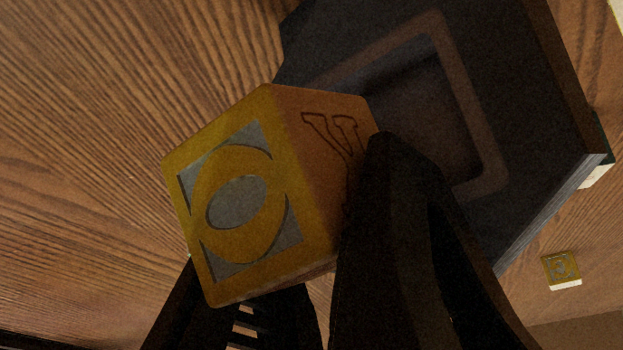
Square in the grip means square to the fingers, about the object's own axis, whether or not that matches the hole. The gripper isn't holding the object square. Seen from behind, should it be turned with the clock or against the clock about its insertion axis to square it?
It should be turned with the clock.
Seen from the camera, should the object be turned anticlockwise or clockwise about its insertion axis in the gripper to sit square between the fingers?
Clockwise
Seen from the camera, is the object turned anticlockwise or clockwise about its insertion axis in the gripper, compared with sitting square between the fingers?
Anticlockwise
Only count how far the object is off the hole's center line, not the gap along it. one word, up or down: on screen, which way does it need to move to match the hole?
up
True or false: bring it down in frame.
False
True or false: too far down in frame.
True
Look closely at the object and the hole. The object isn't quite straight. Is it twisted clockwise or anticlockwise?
anticlockwise
